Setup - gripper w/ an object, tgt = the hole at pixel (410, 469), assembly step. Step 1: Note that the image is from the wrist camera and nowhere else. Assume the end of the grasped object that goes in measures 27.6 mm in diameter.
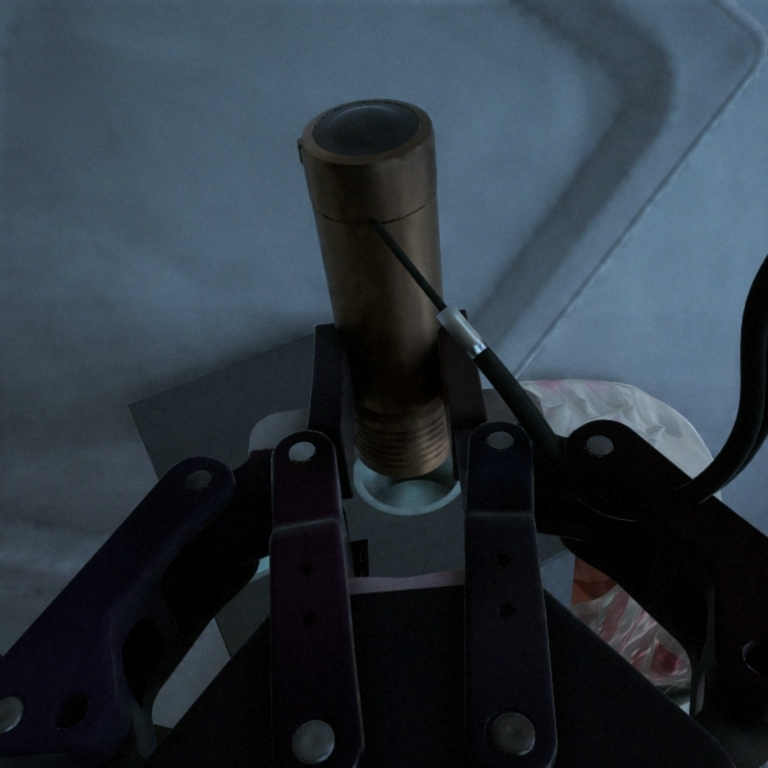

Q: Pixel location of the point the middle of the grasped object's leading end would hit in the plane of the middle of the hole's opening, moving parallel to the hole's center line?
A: [414, 515]
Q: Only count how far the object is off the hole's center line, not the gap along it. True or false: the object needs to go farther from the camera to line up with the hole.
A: True
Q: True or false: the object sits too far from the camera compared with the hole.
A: False
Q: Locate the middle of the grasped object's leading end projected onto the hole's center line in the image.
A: [401, 393]
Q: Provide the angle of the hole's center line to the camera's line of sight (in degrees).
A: 43 degrees
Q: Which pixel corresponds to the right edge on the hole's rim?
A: [460, 463]
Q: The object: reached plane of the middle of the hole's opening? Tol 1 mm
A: No
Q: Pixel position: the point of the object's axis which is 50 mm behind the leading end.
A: [386, 296]
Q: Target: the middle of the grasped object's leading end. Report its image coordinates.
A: [404, 438]
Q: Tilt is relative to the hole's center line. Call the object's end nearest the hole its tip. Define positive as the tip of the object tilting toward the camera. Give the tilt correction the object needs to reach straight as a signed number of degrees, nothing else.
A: 5
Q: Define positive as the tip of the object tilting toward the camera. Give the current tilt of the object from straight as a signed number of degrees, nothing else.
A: -5
